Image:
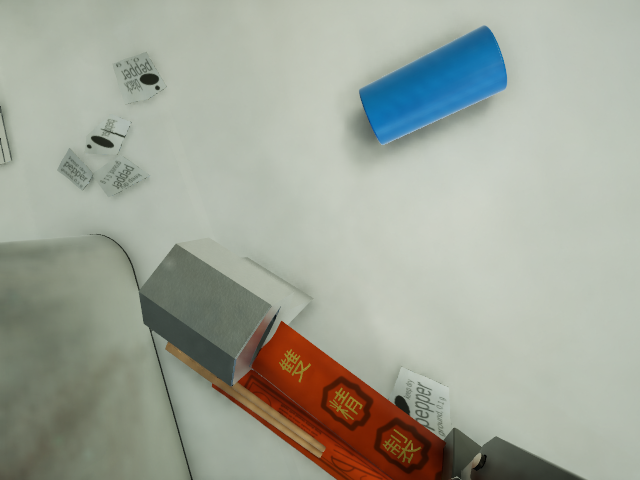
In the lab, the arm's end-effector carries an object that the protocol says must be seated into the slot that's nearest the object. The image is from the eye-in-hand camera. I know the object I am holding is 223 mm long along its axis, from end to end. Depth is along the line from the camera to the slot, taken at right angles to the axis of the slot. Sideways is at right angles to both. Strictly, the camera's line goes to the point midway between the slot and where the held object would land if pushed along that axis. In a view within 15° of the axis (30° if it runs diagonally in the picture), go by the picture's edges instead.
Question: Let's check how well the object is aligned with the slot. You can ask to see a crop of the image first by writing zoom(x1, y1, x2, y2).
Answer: zoom(250, 210, 520, 480)
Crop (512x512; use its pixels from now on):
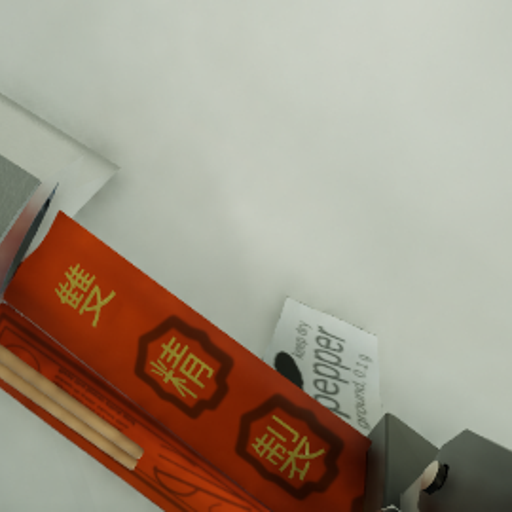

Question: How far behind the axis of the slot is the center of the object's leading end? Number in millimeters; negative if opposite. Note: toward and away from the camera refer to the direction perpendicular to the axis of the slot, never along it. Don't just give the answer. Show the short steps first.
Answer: Leading end at [28, 253], slot at [27, 241]
Gap along the axis ≈ 0.7 mm
Pushed straight in, it lands at [25, 252]
Its miss has a component of 4.6 px away from the viewer
Scale that way ≈ 0.9 px/mm
Offset = 4.6 / 0.9 = 5.1 mm
So: 5.1

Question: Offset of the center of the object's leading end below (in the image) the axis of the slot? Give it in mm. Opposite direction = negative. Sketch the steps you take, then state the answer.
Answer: Leading end at [28, 253], slot at [27, 241]
Gap along the axis ≈ 0.7 mm
Pushed straight in, it lands at [25, 252]
Its miss has a component of 9.5 px toward the bottom of the picture
Scale that way ≈ 4.55 px/mm
Offset = 9.5 / 4.55 = 2.1 mm
So: 2.1

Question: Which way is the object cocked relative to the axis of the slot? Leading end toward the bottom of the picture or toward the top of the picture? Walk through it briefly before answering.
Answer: Leading end at [28, 253]
50 mm back along its center line: [208, 392]
If it were straight, that would be at [215, 380]
The difference has a component of 14.7 px toward the bottom of the picture
At about 4.86 px/mm, that's 14.7 / 4.86 = 3.0 mm
Its back end leans asin(3.0 / 50) = 3° that way, so its leading end points toward the top of the picture
So: Up
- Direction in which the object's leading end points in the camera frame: [-0.81, -0.54, 0.23]
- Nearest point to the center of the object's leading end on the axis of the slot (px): [29, 243]
